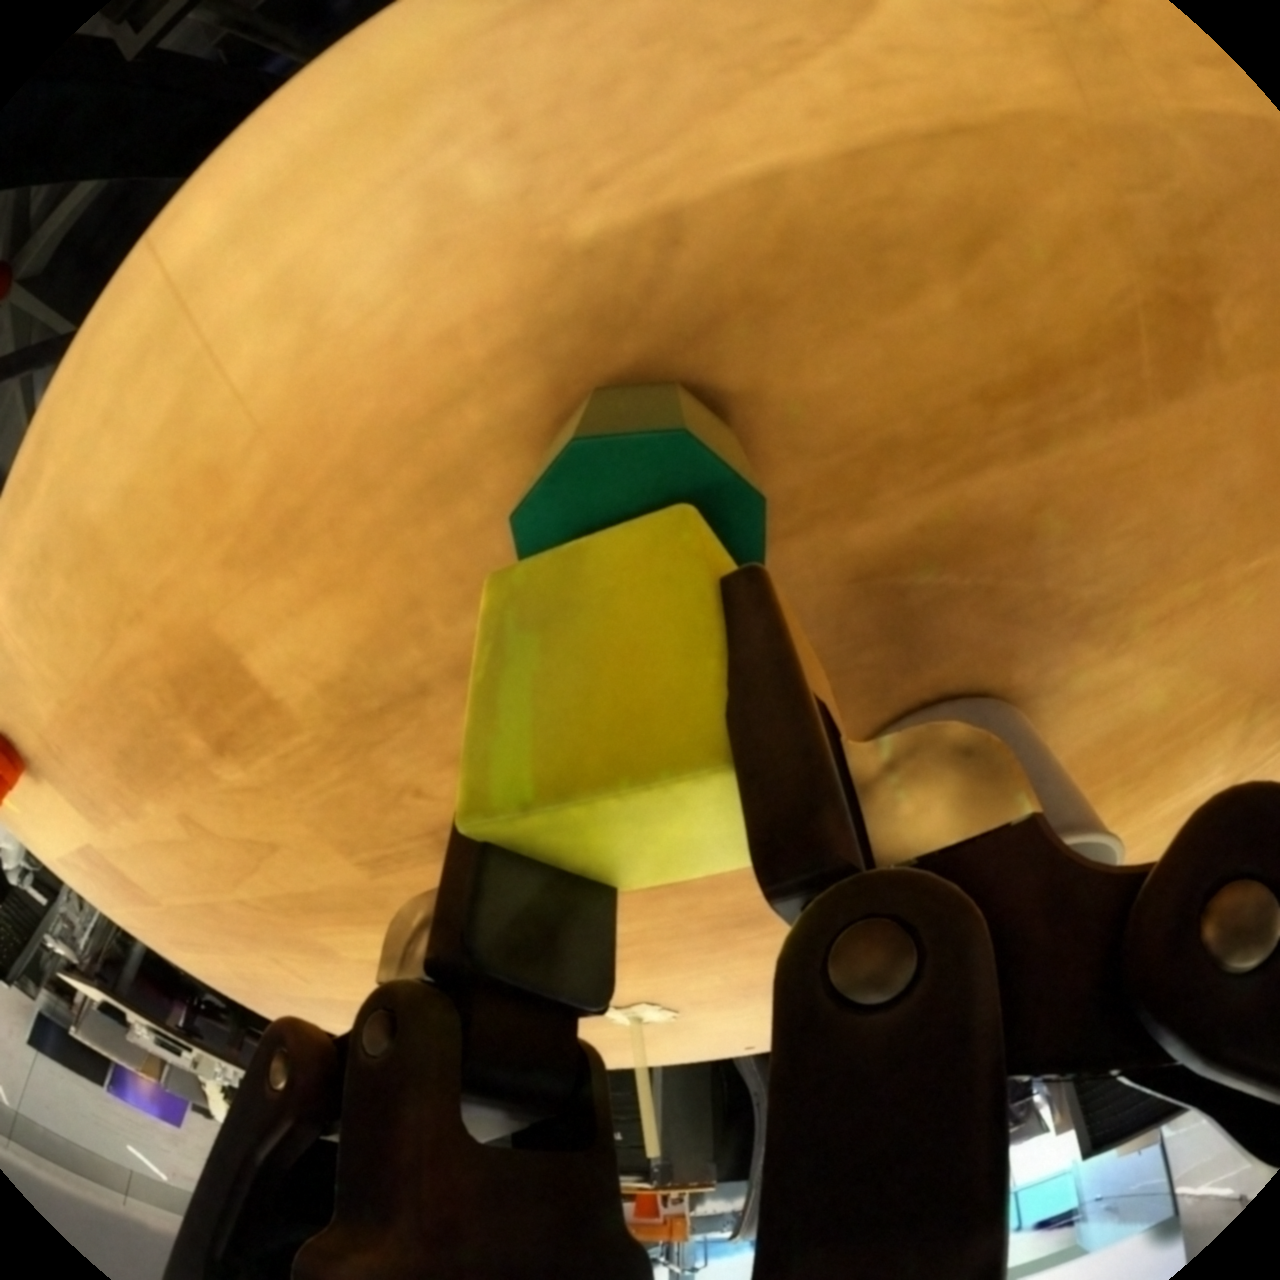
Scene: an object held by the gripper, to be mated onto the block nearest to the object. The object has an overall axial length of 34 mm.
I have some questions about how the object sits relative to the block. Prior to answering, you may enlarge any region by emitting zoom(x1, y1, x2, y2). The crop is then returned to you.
zoom(210, 350, 810, 950)
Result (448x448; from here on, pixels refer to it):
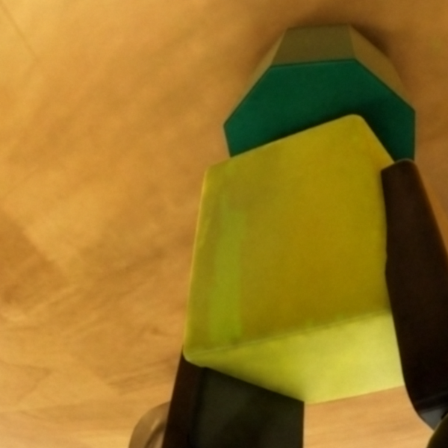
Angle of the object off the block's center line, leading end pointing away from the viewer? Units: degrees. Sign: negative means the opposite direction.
-13
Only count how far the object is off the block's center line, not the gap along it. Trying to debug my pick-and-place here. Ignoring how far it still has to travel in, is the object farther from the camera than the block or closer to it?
Farther
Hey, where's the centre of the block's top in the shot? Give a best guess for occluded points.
(321, 153)
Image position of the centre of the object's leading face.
(321, 188)
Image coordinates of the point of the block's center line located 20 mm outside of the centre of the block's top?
(319, 212)
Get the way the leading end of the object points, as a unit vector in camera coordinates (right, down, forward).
[-0.08, -0.76, 0.64]
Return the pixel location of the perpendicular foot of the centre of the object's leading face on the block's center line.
(320, 178)
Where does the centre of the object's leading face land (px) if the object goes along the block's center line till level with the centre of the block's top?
(322, 162)
